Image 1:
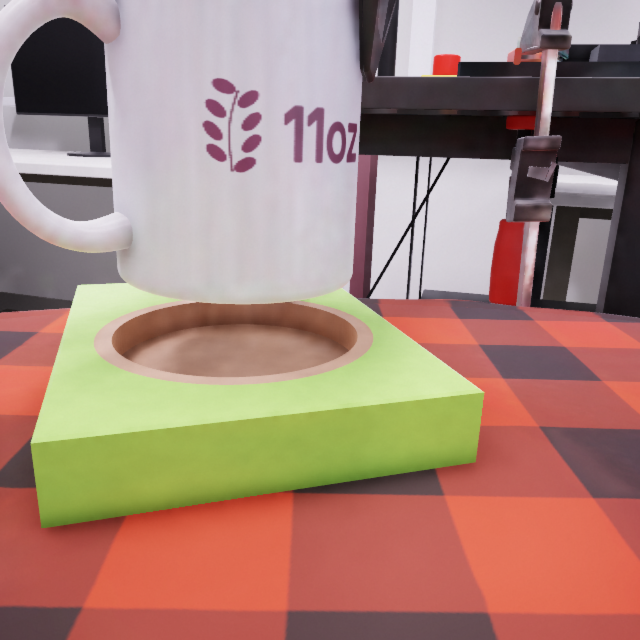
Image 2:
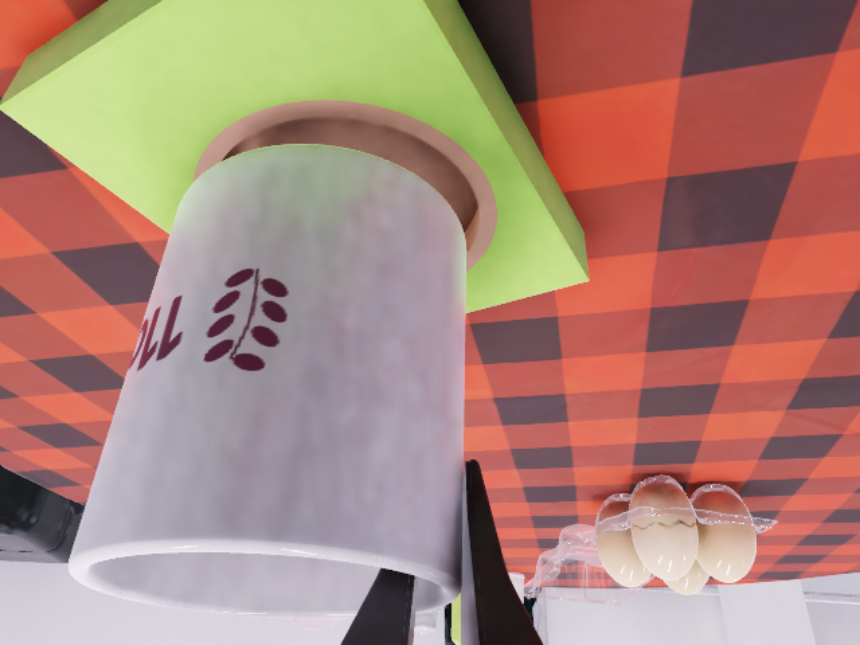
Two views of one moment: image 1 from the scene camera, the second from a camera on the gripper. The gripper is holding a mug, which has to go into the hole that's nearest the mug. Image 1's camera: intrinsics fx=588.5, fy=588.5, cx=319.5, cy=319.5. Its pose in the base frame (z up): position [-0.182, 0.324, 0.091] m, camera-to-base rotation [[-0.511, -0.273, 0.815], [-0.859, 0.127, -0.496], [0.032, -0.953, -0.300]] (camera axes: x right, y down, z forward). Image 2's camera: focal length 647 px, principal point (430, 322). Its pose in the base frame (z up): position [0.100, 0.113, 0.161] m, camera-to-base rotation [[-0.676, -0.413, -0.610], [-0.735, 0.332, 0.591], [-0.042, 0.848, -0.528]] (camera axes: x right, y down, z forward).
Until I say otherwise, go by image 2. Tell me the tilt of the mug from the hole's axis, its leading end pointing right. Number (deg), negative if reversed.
-1
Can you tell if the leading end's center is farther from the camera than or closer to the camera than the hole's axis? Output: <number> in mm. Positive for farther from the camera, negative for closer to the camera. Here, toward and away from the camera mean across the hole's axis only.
-9.3
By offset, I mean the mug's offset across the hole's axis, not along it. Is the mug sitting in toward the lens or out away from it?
in
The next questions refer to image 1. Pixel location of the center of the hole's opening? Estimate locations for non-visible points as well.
(238, 331)
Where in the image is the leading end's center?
(238, 275)
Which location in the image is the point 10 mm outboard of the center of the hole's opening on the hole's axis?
(237, 304)
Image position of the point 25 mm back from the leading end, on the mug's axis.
(239, 206)
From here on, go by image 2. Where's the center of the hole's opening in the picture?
(346, 220)
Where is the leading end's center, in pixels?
(325, 243)
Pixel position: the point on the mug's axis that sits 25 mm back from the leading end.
(315, 314)
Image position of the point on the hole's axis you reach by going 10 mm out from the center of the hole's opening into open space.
(343, 244)
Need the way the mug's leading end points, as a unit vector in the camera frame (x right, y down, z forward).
[0.02, -0.85, 0.53]
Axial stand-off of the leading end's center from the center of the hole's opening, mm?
17.9 mm
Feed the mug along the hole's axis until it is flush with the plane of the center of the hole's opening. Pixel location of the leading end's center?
(332, 198)
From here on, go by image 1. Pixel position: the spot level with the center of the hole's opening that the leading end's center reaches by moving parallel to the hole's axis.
(238, 322)
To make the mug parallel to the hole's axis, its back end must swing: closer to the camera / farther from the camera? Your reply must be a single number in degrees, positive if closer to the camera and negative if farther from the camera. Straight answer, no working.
-1
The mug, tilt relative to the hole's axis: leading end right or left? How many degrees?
1 degree left
